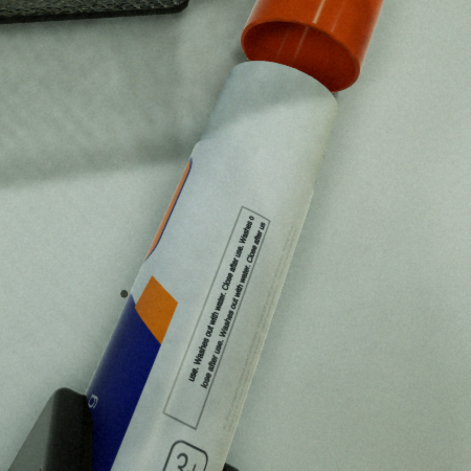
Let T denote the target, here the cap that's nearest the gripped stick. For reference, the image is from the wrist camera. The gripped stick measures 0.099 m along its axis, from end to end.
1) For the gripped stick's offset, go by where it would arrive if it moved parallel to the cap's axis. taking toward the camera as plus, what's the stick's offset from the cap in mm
-1.7 mm
